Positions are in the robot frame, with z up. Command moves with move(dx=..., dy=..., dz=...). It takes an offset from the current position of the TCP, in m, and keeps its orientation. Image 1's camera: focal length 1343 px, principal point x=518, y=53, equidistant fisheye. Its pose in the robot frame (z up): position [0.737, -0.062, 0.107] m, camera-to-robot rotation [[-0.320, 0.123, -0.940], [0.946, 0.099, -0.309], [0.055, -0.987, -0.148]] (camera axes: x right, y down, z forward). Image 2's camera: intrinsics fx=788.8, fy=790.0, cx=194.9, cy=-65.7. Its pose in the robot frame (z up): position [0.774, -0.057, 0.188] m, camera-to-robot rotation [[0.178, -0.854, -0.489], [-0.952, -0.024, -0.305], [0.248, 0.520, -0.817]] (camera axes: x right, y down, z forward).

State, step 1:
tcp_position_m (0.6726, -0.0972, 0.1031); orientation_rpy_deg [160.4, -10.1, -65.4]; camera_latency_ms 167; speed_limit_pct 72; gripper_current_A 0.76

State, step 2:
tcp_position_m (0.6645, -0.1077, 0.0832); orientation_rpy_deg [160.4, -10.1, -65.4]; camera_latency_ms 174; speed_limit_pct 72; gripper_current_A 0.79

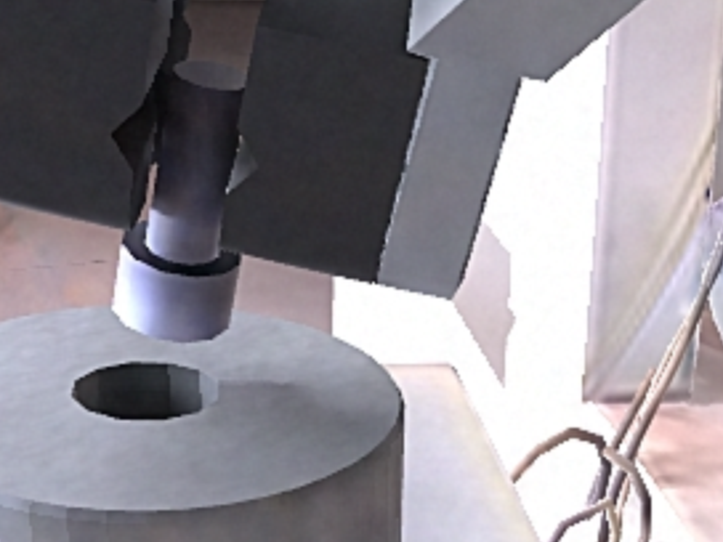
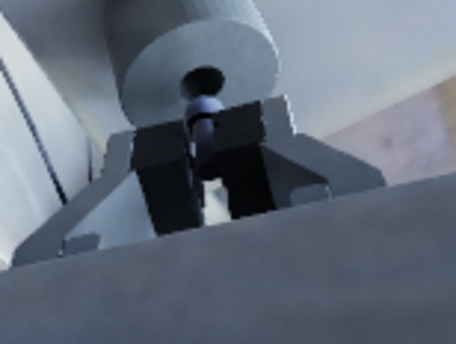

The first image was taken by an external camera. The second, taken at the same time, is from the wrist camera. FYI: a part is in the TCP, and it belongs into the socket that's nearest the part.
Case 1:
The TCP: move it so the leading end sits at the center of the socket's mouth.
move(dx=0.0032, dy=-0.0001, dz=-0.0046)

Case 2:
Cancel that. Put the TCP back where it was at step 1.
move(dx=0.0081, dy=0.0105, dz=0.0199)
